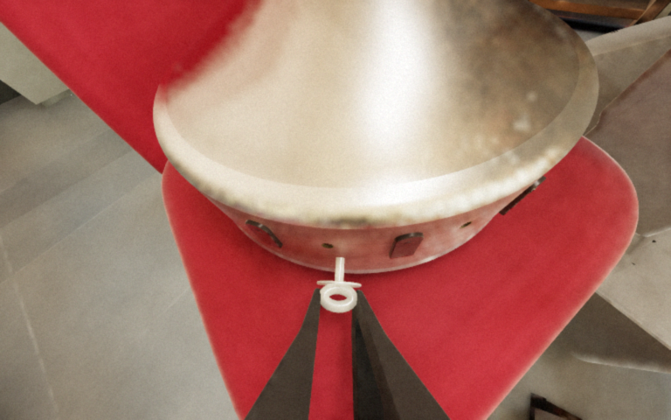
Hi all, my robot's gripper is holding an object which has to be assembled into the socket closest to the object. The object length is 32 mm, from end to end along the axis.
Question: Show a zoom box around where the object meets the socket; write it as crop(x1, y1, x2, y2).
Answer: crop(300, 230, 400, 330)
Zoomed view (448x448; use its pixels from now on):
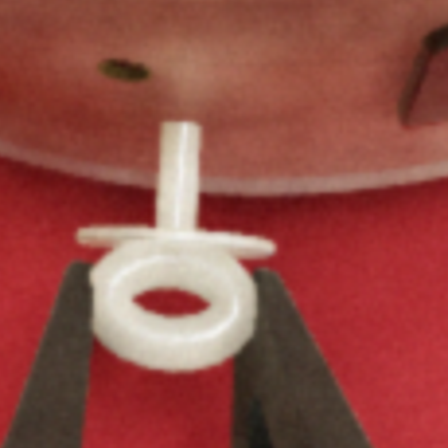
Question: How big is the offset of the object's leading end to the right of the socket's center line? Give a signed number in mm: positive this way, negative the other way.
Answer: 8.9
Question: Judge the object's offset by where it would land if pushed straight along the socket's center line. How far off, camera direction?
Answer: 8.9 mm too far from the camera.
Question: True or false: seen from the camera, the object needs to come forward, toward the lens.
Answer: True
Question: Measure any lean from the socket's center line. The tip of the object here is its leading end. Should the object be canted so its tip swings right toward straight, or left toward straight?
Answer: Right
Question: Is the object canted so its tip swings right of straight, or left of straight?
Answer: Left
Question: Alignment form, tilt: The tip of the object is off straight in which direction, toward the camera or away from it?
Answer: The tip is off straight by 6° toward the camera.
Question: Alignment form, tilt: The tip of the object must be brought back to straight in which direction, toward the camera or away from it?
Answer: The tip must be brought back 6° away from the camera.
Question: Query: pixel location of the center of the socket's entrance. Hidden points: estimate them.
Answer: (124, 72)
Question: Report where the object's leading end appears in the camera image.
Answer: (181, 125)
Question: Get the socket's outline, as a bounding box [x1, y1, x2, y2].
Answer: [102, 64, 147, 80]
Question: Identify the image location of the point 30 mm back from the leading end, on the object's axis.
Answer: (168, 357)
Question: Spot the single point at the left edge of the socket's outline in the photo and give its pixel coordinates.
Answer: (102, 69)
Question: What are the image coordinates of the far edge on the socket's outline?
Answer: (124, 80)
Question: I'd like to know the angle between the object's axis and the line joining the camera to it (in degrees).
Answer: 79°
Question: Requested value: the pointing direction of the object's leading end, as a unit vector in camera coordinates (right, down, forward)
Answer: [0.06, -0.91, 0.40]
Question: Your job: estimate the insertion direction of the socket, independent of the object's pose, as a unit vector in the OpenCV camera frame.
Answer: [0.13, -0.86, 0.49]
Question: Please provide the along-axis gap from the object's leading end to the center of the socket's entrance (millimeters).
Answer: 3.5 mm
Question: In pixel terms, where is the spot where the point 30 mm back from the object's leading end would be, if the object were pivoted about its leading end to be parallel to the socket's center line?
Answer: (153, 355)
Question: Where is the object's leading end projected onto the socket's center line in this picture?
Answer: (120, 97)
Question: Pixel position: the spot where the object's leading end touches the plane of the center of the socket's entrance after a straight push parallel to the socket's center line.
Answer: (184, 101)
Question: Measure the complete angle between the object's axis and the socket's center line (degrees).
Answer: 7°
